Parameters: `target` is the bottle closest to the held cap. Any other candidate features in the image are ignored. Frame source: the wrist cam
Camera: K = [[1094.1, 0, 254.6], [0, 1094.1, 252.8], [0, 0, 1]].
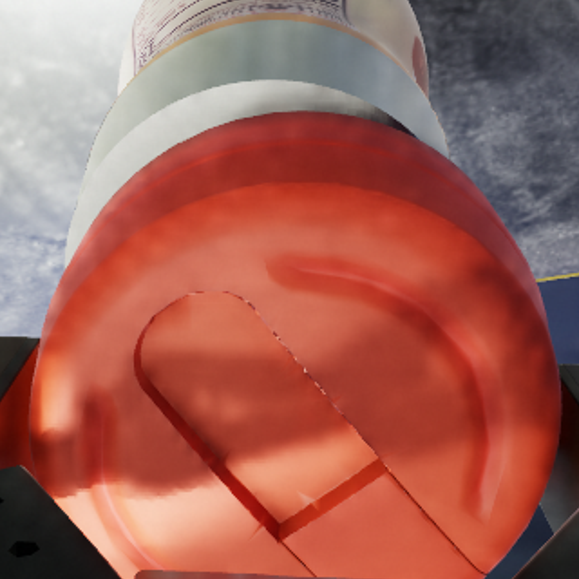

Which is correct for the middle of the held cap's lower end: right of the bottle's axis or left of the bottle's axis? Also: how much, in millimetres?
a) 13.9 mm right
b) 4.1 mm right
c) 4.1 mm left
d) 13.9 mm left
b
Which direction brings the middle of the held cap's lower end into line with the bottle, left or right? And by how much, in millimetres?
left, 4.1 mm
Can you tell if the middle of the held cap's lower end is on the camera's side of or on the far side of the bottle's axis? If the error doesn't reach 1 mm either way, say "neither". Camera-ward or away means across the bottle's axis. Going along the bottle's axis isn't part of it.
far side
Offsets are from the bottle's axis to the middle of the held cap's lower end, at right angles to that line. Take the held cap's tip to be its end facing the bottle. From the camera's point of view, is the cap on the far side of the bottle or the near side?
The far side
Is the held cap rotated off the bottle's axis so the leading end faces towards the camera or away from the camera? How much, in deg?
away, 4.0 degrees
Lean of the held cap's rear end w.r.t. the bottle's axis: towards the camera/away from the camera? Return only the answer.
towards
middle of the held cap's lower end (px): x=290, y=339
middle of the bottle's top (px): x=267, y=279
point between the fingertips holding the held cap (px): x=291, y=386
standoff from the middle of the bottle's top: 8.7 mm
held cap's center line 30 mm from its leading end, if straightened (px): x=287, y=456
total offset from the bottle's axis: 7.1 mm
